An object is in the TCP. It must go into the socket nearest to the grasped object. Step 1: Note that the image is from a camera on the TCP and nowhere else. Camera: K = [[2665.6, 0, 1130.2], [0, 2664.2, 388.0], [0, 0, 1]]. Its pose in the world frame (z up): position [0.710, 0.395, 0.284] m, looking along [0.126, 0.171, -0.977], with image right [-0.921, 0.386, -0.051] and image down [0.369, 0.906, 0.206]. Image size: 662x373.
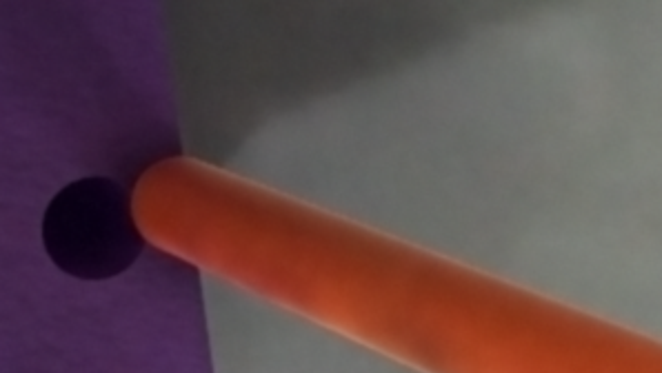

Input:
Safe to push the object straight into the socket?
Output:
No. Move the object 5 mm down in the image and 4 mm toward the camera. Then push it straight in.
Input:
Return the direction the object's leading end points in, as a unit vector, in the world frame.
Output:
[0.60, -0.30, -0.74]
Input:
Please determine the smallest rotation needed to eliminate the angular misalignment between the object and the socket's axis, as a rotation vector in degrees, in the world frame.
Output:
[-1, -2, 0]
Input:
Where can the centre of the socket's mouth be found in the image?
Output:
(95,228)
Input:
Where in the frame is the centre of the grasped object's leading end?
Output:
(177,203)
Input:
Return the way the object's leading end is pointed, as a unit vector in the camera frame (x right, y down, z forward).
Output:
[-0.63, -0.21, 0.75]
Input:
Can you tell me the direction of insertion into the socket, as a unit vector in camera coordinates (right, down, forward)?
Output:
[-0.65, -0.20, 0.73]
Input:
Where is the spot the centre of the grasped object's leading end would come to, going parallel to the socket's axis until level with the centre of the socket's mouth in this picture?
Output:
(163,198)
